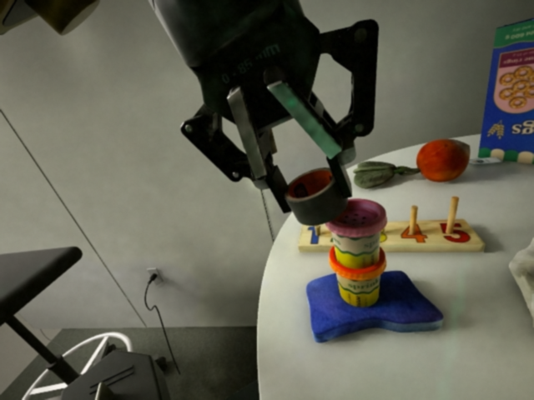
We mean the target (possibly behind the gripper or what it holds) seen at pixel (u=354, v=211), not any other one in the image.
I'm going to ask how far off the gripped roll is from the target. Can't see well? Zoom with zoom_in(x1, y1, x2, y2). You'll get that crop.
zoom_in(200, 100, 440, 340)
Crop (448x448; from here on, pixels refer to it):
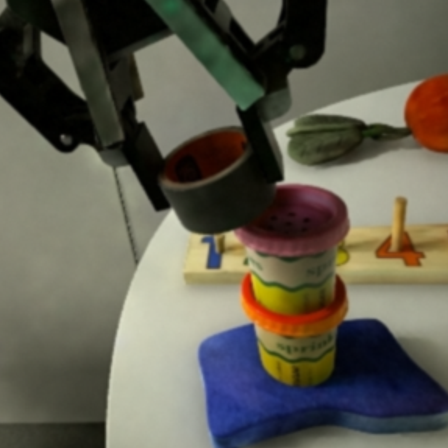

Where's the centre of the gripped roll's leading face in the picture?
(225, 200)

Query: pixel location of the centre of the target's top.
(288, 207)

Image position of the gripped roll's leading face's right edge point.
(277, 185)

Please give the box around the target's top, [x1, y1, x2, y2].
[233, 182, 347, 238]

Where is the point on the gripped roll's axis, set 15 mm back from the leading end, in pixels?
(213, 175)

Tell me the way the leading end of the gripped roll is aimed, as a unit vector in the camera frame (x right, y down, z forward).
[0.47, 0.77, 0.44]

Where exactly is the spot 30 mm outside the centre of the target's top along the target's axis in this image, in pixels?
(285, 148)

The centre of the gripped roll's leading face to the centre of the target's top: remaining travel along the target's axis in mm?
10 mm

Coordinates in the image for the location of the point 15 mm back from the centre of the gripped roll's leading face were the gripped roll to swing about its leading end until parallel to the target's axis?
(222, 171)

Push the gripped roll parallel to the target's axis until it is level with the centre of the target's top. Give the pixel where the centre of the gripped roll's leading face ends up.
(228, 219)

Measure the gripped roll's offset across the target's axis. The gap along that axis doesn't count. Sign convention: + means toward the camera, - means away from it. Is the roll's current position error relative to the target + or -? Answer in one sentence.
The error is +.

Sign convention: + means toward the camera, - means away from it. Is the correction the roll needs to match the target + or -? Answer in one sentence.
The correction is -.

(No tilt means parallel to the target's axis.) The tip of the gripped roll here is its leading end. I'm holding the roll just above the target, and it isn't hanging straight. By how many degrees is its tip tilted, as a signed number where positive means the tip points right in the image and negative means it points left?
15°

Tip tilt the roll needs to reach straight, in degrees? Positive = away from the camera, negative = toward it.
-6°

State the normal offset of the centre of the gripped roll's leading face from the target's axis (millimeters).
28
